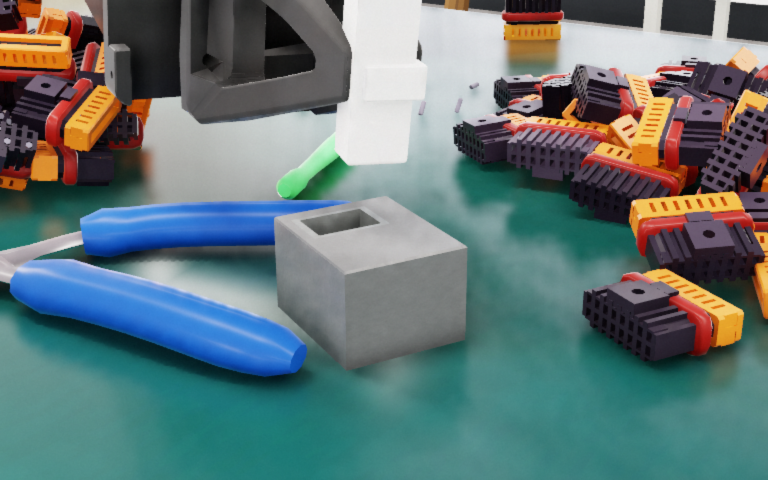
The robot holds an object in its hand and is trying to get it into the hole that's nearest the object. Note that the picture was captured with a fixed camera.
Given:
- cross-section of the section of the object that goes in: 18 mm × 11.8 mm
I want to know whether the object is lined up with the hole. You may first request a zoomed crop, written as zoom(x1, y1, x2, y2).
zoom(210, 10, 580, 380)
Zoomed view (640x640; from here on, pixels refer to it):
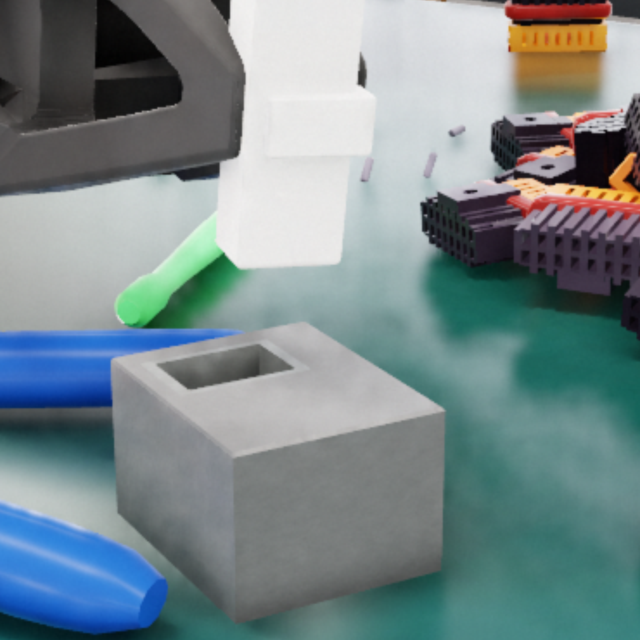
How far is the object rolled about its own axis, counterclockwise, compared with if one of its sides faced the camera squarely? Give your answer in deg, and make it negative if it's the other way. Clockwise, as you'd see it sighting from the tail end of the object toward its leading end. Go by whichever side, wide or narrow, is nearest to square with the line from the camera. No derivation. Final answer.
+21
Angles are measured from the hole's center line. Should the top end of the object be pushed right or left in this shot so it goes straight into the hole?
Left.
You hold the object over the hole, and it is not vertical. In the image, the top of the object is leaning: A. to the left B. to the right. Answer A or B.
B
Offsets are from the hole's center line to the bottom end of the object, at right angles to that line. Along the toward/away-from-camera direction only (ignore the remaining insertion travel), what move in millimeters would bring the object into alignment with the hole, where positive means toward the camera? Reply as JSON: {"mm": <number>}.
{"mm": 3.0}
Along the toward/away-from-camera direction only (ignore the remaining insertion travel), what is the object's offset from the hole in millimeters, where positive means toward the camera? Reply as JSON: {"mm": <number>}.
{"mm": -3.0}
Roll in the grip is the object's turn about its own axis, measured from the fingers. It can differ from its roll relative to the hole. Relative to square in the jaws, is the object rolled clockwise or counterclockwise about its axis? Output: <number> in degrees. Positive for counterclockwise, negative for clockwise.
-8
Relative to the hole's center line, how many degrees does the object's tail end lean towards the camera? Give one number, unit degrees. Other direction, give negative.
+1
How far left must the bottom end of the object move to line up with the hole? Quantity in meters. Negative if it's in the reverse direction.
+0.0089
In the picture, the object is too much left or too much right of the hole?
Too much right
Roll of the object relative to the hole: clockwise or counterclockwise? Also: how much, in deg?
Clockwise, 9 degrees
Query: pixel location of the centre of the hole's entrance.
[225, 366]
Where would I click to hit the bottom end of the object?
[277, 256]
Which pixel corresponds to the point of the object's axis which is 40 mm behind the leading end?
[296, 15]
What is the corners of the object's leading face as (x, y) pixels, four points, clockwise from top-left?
[214, 246], [316, 242], [340, 266], [236, 270]
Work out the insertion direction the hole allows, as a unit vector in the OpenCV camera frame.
[0.01, 0.93, 0.38]
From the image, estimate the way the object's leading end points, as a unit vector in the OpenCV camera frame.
[-0.08, 0.92, 0.40]
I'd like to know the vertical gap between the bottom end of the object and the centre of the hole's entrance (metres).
0.0181 m
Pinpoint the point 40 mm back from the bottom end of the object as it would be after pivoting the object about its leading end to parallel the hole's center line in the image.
[274, 13]
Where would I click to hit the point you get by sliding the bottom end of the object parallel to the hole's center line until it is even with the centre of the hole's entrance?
[278, 359]
